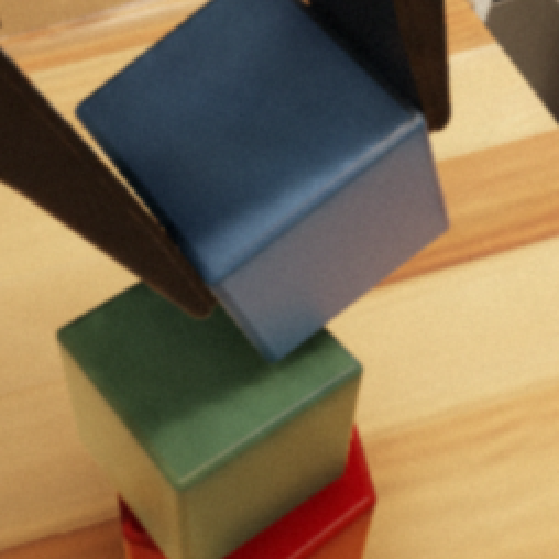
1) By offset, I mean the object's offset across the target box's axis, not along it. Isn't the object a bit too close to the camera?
No
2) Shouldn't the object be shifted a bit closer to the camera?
Yes
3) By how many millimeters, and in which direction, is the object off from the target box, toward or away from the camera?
16.3 mm away from the camera
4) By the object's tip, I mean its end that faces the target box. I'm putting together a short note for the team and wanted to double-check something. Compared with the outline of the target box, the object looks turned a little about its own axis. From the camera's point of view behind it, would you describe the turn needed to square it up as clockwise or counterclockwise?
Counterclockwise
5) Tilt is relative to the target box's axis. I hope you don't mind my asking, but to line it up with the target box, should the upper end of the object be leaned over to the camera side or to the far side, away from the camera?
Far side
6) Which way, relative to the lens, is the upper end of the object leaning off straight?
Toward the lens
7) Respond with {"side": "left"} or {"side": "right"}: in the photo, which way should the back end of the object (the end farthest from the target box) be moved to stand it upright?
{"side": "right"}
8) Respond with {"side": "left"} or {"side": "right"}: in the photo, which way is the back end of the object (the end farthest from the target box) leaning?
{"side": "left"}
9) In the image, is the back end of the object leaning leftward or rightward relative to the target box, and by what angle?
Leftward, 15.3°
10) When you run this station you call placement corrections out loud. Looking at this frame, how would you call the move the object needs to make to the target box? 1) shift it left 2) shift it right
1
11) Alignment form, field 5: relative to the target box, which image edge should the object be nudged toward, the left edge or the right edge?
Left edge
